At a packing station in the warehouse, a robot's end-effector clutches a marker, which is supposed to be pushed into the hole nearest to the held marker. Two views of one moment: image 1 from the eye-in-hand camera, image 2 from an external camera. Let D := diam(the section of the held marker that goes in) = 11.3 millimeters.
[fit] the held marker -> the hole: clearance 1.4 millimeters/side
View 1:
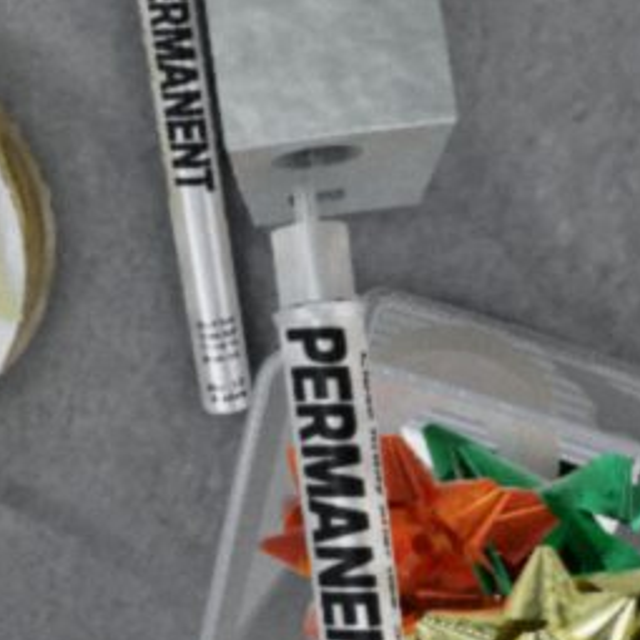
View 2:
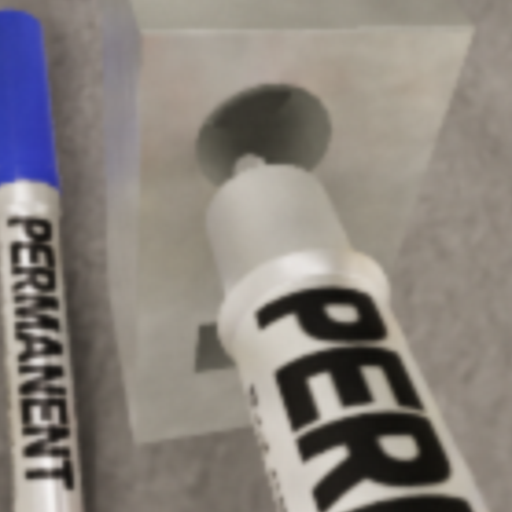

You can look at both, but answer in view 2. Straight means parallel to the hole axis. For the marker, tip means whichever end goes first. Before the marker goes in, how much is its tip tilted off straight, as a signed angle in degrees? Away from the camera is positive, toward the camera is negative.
+3°
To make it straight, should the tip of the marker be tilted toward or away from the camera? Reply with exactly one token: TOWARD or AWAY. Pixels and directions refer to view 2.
TOWARD
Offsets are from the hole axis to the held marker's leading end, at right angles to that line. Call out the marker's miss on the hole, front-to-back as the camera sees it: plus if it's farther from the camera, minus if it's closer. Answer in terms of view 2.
-1 mm
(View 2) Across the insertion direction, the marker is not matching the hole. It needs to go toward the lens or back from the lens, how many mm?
Back from the lens, 1 mm.
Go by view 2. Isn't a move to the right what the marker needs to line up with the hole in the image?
Yes
